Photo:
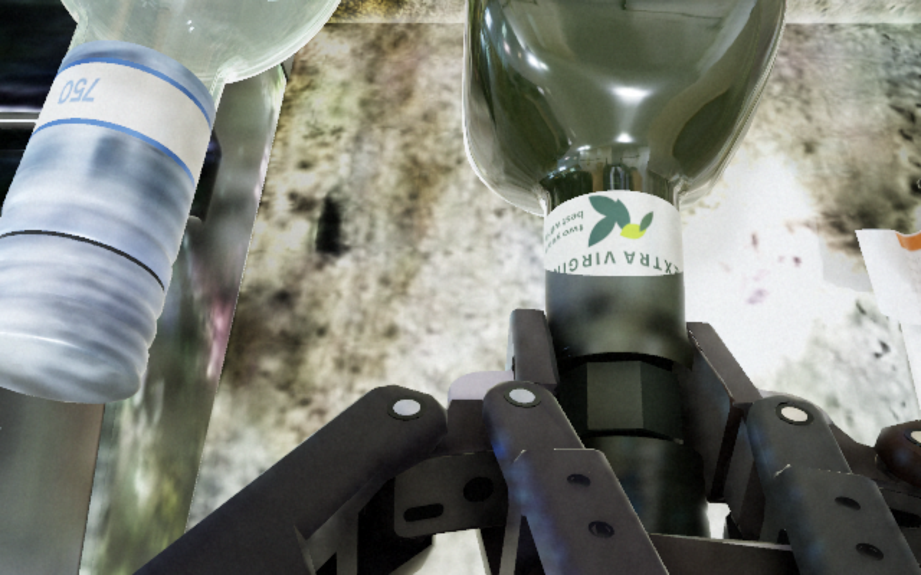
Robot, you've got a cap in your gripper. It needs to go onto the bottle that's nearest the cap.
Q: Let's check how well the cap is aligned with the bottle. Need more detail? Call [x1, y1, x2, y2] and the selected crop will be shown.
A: [490, 320, 720, 550]
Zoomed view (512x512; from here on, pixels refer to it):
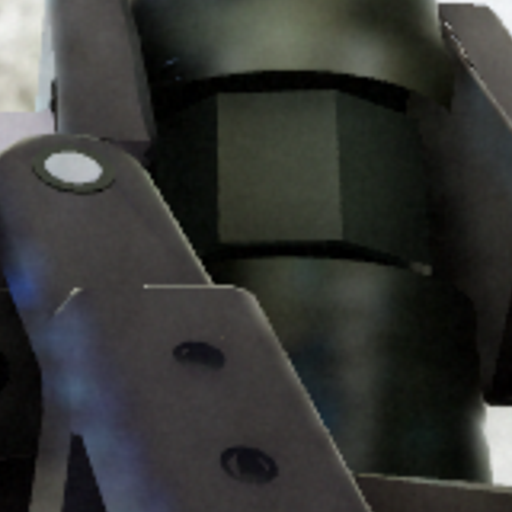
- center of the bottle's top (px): (288,285)
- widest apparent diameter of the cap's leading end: 371 px
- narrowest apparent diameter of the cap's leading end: 105 px
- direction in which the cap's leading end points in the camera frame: [0.06, -0.88, 0.48]
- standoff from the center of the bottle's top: 3.4 mm
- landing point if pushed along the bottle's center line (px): (286,274)
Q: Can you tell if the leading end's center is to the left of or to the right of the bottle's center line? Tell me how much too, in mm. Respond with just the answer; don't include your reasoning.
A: left, 0.2 mm
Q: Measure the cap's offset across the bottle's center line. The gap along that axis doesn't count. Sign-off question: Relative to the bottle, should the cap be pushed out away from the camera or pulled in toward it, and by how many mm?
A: Out away from the camera, 3.1 mm
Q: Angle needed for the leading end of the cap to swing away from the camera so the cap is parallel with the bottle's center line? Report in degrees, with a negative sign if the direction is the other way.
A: 0
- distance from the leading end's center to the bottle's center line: 3.1 mm
